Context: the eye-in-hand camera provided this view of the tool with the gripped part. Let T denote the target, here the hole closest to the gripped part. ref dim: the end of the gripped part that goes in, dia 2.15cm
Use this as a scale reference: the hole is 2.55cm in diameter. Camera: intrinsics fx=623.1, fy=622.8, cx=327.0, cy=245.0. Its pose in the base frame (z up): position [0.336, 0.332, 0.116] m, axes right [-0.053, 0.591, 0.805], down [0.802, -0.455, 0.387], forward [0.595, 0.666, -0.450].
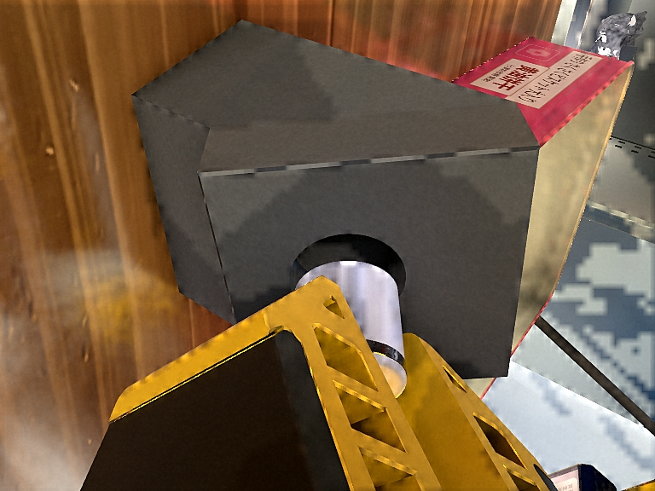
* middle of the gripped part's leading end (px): (346, 291)
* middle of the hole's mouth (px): (347, 280)
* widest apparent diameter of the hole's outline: 116 px
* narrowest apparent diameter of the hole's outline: 87 px
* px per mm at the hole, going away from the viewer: 3.4
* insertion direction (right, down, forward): [-0.01, -0.62, 0.78]
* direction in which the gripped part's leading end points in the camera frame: [-0.01, -0.76, 0.65]
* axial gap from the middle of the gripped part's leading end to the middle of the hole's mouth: 5.4 mm
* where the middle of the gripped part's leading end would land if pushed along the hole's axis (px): (345, 274)

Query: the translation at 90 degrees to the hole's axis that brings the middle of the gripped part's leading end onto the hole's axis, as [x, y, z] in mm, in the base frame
[1.6, 0.4, 0.5]

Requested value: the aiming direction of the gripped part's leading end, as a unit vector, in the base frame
[-0.23, 0.77, -0.59]

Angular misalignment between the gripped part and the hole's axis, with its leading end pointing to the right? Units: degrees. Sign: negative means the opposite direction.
0

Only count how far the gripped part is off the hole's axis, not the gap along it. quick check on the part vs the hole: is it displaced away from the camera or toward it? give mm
toward the camera, 1.7 mm

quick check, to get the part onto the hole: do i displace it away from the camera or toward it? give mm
away from the camera, 1.7 mm

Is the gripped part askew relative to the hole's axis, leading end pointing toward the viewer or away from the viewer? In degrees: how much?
toward, 11°

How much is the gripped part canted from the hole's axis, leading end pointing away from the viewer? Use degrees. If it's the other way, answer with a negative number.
-11

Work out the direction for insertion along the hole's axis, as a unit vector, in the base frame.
[-0.03, 0.80, -0.60]
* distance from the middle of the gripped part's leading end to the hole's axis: 1.8 mm
